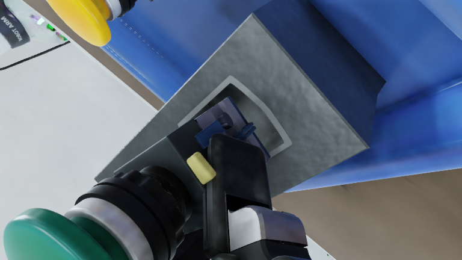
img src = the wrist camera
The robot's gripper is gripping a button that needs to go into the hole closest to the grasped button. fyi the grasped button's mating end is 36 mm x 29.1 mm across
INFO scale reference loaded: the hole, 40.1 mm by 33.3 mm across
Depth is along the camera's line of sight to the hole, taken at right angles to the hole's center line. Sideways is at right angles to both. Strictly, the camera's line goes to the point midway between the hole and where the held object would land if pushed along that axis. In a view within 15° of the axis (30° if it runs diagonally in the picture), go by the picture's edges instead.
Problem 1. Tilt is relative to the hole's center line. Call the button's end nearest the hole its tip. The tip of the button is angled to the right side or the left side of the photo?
It is angled to the right side.
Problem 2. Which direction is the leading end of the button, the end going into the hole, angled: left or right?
right
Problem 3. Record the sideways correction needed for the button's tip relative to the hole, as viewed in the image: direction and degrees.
Left, 5.8°
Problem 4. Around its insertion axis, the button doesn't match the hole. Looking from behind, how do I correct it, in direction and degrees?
Counter-clockwise by 5.9°
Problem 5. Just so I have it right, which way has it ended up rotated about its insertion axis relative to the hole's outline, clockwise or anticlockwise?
Clockwise
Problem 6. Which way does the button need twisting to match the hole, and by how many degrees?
Counterclockwise, 5.9°
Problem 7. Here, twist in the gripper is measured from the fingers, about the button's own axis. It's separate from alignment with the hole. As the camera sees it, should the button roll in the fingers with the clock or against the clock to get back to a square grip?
against the clock
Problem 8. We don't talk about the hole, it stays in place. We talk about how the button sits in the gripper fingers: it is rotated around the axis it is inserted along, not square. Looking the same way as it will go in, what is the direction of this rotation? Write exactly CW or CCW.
CW
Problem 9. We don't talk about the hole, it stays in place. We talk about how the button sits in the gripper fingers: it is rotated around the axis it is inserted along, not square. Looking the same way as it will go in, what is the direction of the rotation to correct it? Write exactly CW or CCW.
CCW
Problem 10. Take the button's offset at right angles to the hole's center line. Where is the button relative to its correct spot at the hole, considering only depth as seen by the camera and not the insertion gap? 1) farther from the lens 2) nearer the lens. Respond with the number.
2
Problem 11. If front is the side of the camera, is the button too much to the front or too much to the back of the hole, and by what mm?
Too much to the front, 5.0 mm.
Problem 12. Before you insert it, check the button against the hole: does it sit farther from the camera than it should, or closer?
Closer
